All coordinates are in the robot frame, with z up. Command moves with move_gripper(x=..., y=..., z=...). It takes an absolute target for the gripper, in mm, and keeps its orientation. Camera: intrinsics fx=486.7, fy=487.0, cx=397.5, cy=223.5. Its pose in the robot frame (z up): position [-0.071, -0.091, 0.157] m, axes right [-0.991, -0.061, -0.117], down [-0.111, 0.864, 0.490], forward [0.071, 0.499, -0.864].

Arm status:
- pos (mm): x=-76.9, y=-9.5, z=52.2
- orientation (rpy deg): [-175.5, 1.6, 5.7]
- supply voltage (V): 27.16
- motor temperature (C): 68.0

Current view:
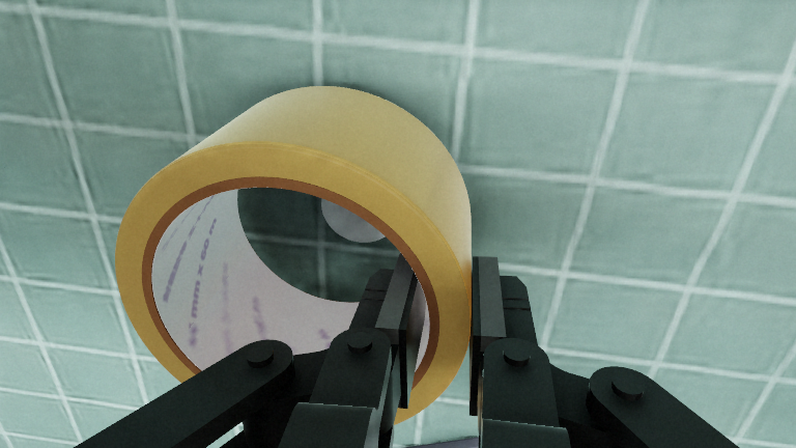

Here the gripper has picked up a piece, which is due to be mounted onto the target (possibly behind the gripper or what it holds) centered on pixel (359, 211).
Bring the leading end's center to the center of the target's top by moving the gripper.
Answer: move_gripper(x=-84.2, y=-12.2, z=49.8)

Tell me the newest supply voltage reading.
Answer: 27.16 V
